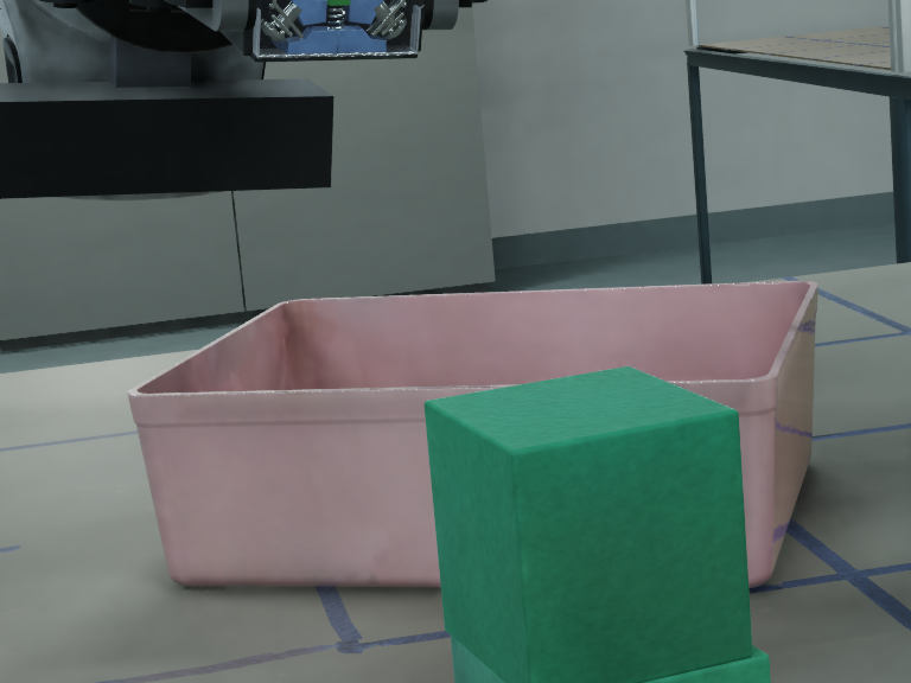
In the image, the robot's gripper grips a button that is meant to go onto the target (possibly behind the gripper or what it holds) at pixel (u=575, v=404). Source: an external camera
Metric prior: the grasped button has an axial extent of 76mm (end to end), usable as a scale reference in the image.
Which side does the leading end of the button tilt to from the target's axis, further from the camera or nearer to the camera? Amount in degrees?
11 degrees further

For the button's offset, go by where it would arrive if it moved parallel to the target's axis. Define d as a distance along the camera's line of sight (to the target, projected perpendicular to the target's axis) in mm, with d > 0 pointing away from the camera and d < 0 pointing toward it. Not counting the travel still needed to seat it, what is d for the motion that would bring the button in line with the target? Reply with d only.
-6.4

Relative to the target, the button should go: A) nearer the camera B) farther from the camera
A

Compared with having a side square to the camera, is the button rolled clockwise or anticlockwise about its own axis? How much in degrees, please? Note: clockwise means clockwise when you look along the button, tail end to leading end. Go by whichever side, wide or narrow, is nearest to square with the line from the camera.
17 degrees anticlockwise
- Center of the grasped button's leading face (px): (319, 43)
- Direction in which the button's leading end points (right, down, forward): [-0.06, 0.92, 0.38]
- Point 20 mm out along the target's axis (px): (567, 305)
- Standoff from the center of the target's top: 74.4 mm
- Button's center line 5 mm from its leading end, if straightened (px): (316, 17)
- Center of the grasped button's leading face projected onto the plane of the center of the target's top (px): (356, 416)
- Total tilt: 14 degrees
